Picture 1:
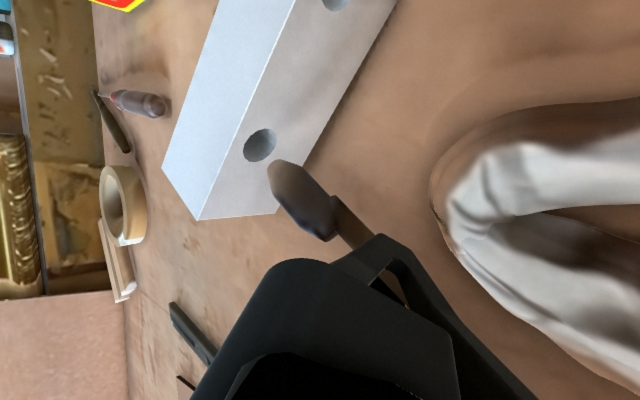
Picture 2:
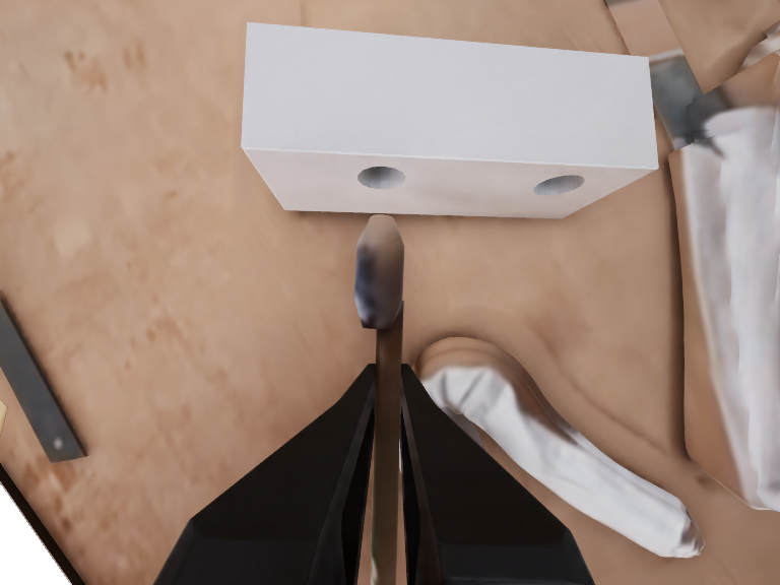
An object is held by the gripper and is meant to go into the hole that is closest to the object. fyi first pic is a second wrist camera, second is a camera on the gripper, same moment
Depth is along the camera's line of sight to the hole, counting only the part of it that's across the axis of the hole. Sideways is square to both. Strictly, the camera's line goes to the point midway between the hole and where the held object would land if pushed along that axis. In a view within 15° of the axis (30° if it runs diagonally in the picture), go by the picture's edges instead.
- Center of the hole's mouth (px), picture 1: [260, 145]
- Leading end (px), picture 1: [275, 167]
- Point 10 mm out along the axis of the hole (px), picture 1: [272, 157]
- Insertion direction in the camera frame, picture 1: [-0.63, -0.64, 0.45]
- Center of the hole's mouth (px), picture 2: [381, 178]
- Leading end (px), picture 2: [381, 218]
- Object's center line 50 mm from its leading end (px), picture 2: [377, 352]
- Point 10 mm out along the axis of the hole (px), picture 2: [381, 203]
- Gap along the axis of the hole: 17.4 mm
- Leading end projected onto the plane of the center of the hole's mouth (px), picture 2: [381, 174]
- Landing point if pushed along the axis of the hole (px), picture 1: [254, 145]
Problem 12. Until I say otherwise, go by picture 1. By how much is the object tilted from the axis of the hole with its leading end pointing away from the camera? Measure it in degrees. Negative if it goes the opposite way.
-2
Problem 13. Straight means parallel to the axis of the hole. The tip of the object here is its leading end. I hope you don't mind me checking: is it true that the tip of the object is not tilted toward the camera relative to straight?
No
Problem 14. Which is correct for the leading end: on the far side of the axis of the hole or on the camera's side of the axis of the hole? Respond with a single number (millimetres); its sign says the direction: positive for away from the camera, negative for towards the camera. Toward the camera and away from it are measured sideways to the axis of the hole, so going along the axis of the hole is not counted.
-3.1
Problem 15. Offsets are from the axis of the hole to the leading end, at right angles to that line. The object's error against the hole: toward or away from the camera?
Toward
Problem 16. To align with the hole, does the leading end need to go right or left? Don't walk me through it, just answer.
Right
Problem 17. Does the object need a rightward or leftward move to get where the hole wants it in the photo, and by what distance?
Rightward, 1.9 mm
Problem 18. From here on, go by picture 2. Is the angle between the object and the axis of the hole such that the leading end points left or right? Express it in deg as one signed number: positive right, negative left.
2
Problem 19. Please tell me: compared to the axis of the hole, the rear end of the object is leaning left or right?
Left
